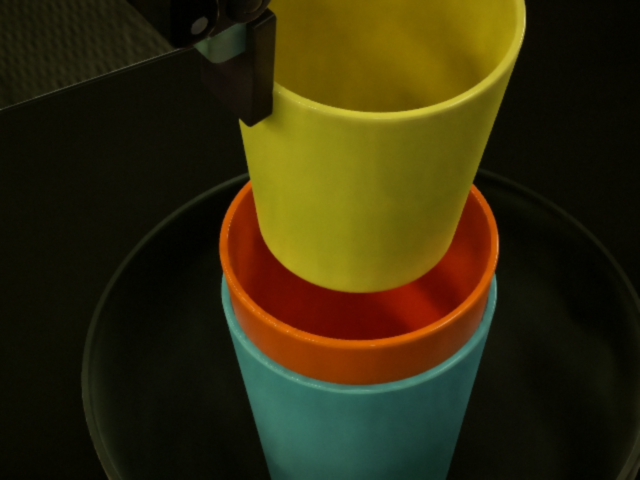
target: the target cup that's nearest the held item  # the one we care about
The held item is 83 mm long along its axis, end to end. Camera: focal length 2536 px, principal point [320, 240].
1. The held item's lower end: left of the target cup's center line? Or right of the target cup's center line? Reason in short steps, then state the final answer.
Bottom at [356, 219], target cup at [359, 239]
Gap along the axis ≈ 3.7 mm
Pushed straight in, it lands at [356, 228]
Its miss has a component of 2.9 px left
Scale that way ≈ 3.58 px/mm
Offset = 2.9 / 3.58 = 0.8 mm
Answer: left

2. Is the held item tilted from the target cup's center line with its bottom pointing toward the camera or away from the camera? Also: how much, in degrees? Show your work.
If it were straight, the held item would be seen about 43° from end-on
It's seen about 41° from end-on
Its top leans 43 - 41 = 2° toward the camera, so its bottom points away from the camera
Answer: away, 2°

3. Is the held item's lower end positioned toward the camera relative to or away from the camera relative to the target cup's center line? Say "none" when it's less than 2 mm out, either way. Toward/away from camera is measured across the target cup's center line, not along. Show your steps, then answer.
Bottom at [356, 219], target cup at [359, 239]
Gap along the axis ≈ 3.7 mm
Pushed straight in, it lands at [356, 228]
Its miss has a component of 11.3 px away from the camera
Scale that way ≈ 2.64 px/mm
Offset = 11.3 / 2.64 = 4.3 mm
Answer: away

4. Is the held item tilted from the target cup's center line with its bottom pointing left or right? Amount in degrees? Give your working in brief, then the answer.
Bottom at [356, 219]
50 mm back along its center line: [366, 96]
If it were straight, that would be at [357, 90]
The difference has a component of 8.9 px right
At about 3.79 px/mm, that's 8.9 / 3.79 = 2.3 mm
Its top leans asin(2.3 / 50) = 3° that way, so its bottom points left
Answer: left, 3°

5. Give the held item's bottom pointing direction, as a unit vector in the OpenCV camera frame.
[-0.04, 0.64, 0.76]
